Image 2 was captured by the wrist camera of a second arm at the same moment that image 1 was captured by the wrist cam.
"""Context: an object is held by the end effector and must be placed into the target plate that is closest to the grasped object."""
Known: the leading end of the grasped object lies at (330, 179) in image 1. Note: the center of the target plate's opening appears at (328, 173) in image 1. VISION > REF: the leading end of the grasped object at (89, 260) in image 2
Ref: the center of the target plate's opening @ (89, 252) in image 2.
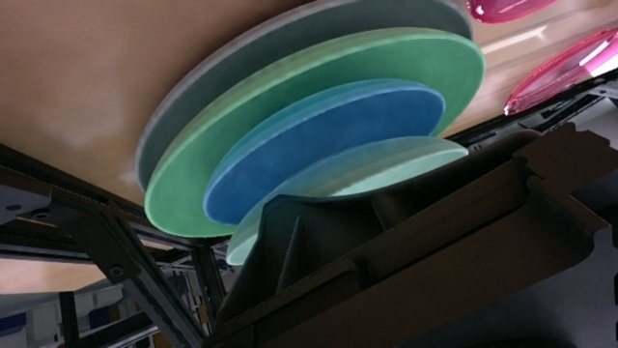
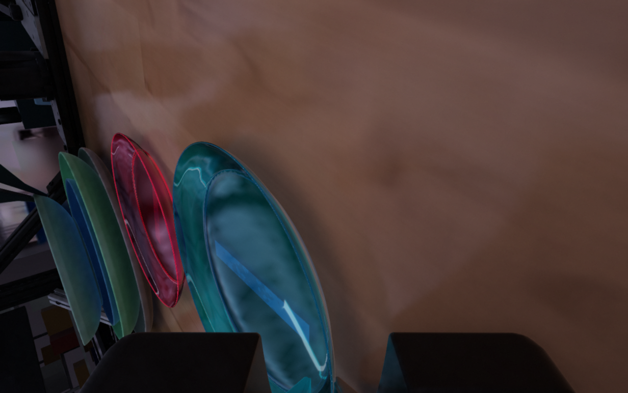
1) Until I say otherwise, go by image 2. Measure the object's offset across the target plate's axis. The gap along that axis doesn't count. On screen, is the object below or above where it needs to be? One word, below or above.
below
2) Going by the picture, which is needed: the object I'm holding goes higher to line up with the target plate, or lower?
higher
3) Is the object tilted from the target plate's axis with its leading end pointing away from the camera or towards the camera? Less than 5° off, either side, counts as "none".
none
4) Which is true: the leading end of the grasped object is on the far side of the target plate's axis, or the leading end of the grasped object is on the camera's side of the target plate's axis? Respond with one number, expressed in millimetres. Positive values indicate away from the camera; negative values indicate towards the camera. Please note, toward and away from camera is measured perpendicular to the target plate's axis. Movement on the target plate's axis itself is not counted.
6.4
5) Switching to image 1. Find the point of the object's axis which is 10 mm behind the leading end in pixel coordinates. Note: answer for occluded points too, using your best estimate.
(335, 189)
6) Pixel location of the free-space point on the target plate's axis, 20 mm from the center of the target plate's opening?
(338, 194)
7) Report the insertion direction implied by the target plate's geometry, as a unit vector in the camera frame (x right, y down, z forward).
[-0.39, -0.86, 0.32]
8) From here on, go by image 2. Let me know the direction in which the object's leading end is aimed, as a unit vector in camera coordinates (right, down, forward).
[0.77, -0.26, 0.58]
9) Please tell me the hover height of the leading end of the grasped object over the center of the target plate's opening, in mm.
2.5 mm
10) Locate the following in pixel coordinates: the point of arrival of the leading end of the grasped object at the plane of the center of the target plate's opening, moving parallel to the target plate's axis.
(91, 260)
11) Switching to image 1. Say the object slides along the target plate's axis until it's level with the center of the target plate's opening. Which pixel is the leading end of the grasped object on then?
(329, 177)
